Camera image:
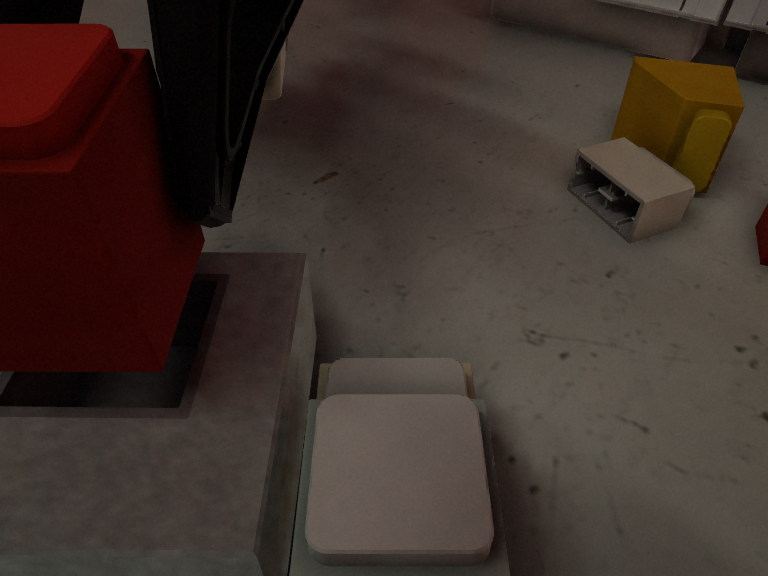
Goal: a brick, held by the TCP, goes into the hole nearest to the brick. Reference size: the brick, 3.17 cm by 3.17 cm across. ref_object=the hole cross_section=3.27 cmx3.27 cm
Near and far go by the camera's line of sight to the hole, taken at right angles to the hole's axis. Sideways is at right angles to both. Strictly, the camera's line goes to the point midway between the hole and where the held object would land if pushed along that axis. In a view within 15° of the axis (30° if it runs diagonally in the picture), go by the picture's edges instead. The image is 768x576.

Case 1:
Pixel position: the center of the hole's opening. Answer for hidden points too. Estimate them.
(117, 337)
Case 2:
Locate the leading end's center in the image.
(97, 299)
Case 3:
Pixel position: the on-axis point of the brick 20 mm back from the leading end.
(51, 210)
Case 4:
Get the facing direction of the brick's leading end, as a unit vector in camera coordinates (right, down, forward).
[0.01, 0.70, 0.72]
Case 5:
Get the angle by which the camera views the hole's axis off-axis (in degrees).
47
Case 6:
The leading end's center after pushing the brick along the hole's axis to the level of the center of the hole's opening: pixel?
(120, 349)
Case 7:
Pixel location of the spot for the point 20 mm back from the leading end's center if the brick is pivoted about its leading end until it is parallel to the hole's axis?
(54, 207)
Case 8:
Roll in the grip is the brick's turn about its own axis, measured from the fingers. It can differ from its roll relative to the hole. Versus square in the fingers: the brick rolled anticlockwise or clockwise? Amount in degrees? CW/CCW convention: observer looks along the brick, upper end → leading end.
0 deg
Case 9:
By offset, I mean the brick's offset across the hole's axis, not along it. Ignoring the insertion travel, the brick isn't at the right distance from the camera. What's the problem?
It's too close to the camera.
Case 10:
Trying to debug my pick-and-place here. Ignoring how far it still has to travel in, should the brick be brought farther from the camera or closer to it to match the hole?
Farther
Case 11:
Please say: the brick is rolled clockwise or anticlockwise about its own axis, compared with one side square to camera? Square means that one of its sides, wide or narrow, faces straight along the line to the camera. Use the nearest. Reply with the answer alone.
clockwise
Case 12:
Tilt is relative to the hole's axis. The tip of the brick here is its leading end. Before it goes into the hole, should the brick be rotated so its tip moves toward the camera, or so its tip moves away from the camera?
It should be rotated so its tip moves toward the camera.
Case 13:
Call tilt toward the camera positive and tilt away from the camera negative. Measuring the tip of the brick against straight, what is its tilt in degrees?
-2°
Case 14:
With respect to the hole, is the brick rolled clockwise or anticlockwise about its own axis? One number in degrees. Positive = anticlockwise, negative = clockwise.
0
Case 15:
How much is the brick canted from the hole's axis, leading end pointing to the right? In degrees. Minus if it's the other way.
+1
